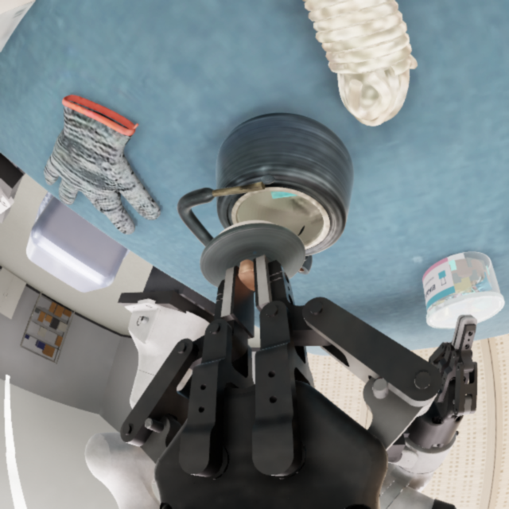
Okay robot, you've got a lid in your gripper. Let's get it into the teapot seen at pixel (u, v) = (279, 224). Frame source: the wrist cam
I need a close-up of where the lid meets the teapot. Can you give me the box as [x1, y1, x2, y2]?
[130, 100, 370, 340]
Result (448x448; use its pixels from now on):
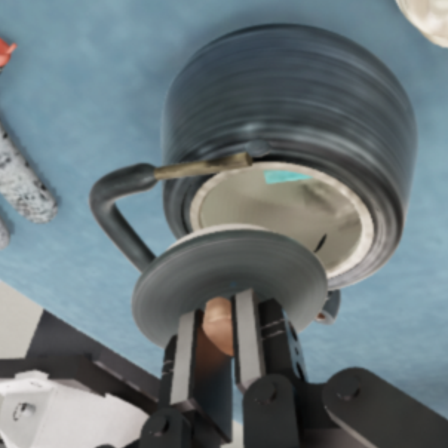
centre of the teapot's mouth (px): [280, 231]
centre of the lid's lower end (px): [226, 277]
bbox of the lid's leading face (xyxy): [152, 222, 298, 320]
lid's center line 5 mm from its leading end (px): [228, 289]
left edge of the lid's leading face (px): [151, 280]
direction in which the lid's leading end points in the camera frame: [-0.14, -0.77, 0.62]
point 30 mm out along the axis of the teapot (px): [267, 312]
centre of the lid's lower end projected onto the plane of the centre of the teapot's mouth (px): [234, 243]
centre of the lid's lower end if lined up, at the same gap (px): [274, 266]
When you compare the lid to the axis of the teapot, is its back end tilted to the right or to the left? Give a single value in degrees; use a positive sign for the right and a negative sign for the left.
17
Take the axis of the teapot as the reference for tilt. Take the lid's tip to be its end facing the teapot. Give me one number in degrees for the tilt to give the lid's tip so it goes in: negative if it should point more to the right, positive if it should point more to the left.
-17°
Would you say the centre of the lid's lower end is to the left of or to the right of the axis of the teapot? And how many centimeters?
left, 1.4 cm
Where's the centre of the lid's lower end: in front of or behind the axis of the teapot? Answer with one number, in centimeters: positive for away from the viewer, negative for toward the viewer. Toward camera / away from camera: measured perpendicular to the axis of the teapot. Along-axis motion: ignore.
1.1
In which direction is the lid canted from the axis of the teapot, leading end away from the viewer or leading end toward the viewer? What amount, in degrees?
away, 9°
